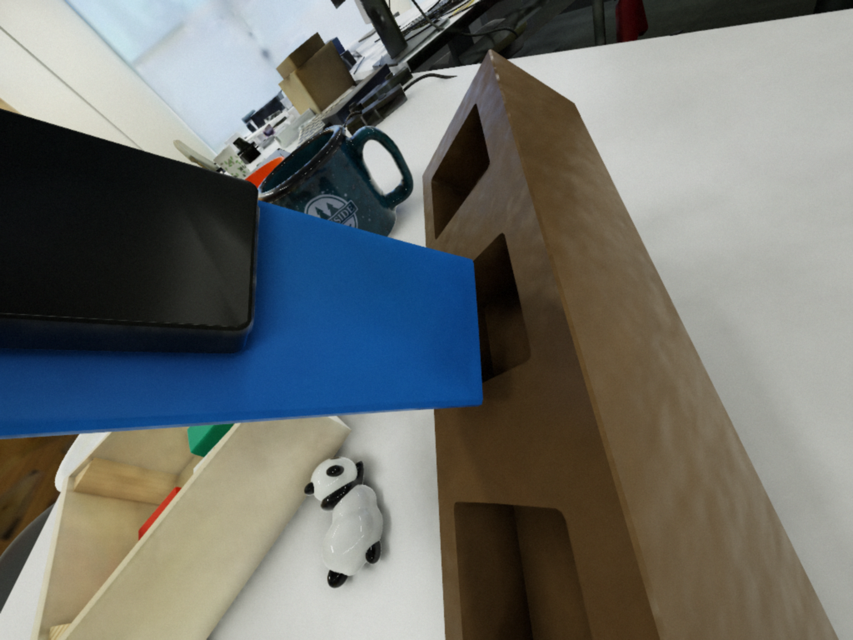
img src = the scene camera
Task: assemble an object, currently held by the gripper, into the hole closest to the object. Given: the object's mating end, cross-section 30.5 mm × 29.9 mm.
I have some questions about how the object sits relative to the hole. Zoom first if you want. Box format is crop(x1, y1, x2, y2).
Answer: crop(170, 130, 660, 620)
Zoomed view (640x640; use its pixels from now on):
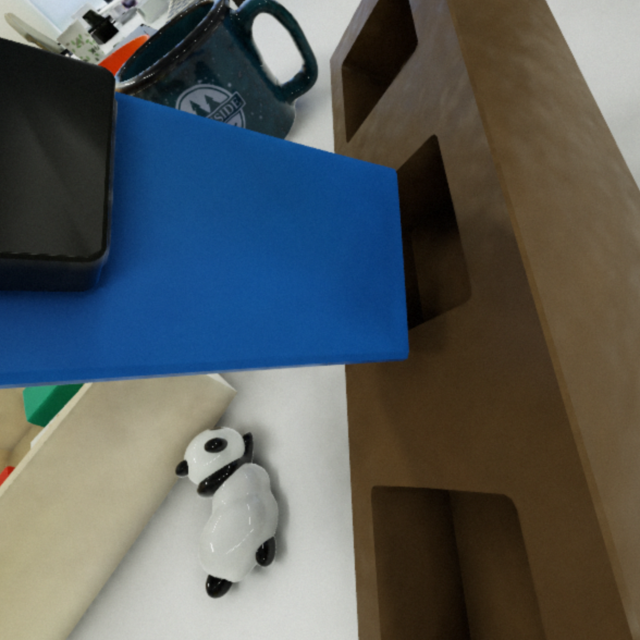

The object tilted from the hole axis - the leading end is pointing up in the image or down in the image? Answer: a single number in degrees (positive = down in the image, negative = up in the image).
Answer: -4

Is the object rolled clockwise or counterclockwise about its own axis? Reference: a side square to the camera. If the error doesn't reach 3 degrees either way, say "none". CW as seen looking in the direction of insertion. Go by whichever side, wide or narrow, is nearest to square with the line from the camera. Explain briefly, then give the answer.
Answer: Across its leading end, its midline runs from (345, 192) to (351, 359)
Square to the camera, that would run from (355, 188) to (340, 356)
So it's rolled about 12° counterclockwise
Answer: Counterclockwise

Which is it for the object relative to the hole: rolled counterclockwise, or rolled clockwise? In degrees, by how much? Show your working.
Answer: Across its leading end, its midline runs from (345, 192) to (351, 359)
Matched to the hole, that would run from (335, 200) to (363, 356)
So it's rolled about 14° clockwise
Answer: 14 degrees clockwise

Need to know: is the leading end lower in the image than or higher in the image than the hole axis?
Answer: Lower

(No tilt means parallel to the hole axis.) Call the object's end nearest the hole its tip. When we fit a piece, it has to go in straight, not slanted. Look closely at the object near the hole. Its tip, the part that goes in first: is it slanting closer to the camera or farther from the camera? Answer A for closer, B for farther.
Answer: B

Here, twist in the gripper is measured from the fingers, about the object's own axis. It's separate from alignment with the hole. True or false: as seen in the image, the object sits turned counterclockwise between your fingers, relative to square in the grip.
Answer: False

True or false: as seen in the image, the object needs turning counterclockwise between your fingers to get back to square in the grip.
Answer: True

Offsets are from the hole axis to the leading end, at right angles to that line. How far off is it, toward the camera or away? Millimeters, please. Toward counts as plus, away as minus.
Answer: +4.2 mm

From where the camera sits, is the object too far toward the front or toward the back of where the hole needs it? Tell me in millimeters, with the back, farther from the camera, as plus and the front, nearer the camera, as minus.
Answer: -4.2 mm

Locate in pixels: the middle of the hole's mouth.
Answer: (396, 247)

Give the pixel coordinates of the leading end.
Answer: (348, 271)

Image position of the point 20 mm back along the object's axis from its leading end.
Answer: (241, 262)

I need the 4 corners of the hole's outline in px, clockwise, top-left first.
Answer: (436, 126), (473, 298), (361, 354), (351, 218)

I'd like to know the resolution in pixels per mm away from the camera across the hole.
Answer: 2.7

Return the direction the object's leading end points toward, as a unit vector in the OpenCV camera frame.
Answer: [0.84, 0.10, 0.53]

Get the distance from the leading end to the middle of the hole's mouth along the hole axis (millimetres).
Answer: 11.6

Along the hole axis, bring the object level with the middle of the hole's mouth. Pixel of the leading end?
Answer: (402, 281)
